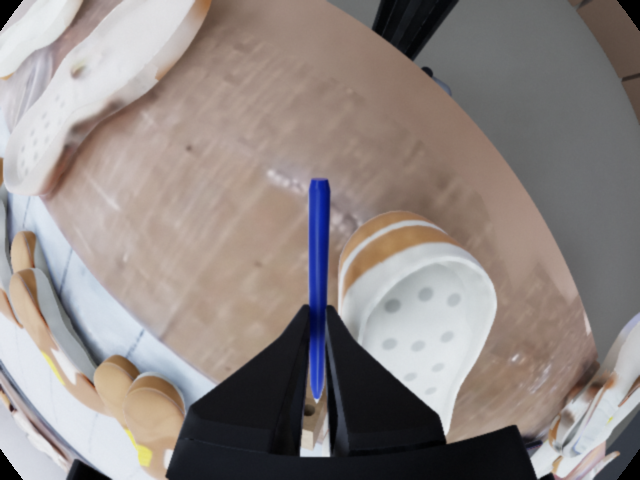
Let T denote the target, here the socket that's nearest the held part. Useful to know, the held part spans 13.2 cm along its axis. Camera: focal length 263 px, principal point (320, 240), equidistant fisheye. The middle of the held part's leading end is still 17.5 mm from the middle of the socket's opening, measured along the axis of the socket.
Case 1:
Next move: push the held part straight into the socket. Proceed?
Not yet. Shift the held part 5.9 mm left and 3.9 mm away from the camera. Then guide it straight in.
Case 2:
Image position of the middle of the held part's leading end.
(316, 402)
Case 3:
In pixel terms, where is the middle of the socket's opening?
(307, 410)
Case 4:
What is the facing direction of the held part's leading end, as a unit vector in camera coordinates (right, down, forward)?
[-0.01, 0.92, 0.39]
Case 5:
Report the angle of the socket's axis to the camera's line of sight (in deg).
28.9°
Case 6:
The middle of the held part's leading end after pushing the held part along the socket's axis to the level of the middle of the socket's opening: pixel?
(316, 414)
